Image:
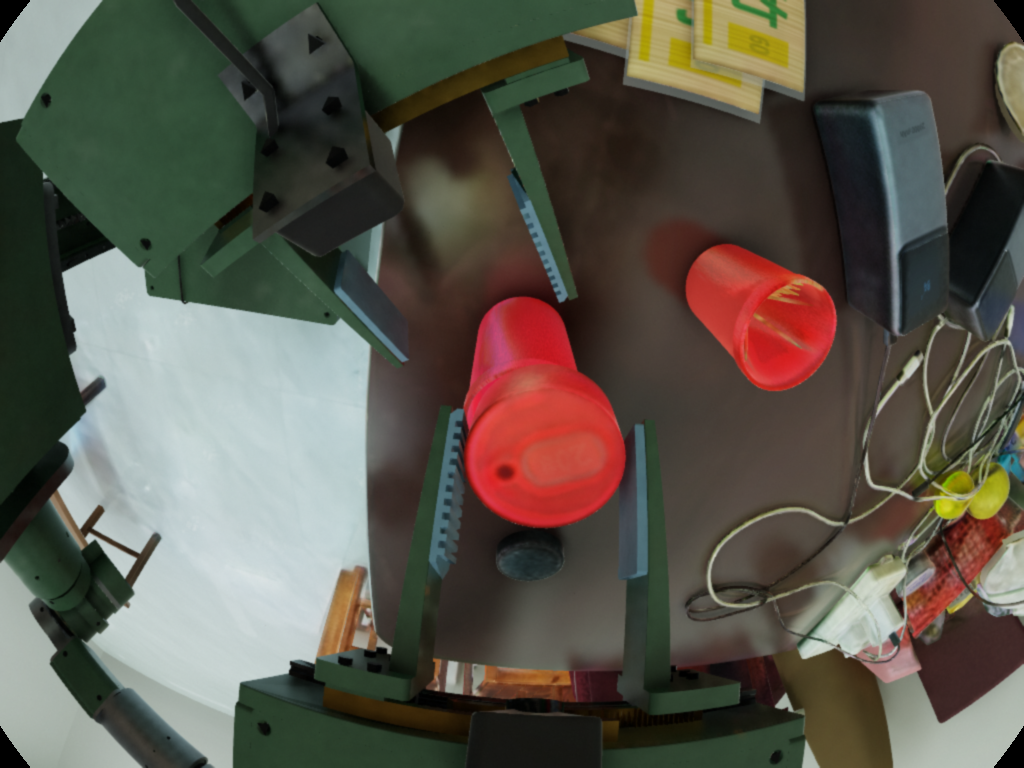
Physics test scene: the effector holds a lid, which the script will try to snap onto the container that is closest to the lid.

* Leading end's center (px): (544, 433)
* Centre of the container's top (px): (527, 425)
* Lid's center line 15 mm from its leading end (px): (544, 453)
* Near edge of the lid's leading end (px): (539, 364)
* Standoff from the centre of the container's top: 5.4 mm
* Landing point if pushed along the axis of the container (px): (543, 424)
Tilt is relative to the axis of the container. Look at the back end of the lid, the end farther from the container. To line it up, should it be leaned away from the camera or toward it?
Away
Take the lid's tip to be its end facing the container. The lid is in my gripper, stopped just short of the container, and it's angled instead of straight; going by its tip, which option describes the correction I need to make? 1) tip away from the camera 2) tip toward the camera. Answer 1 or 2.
2
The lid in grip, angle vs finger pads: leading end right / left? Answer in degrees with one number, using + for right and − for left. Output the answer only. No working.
0
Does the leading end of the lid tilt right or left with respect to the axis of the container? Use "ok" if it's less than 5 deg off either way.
ok
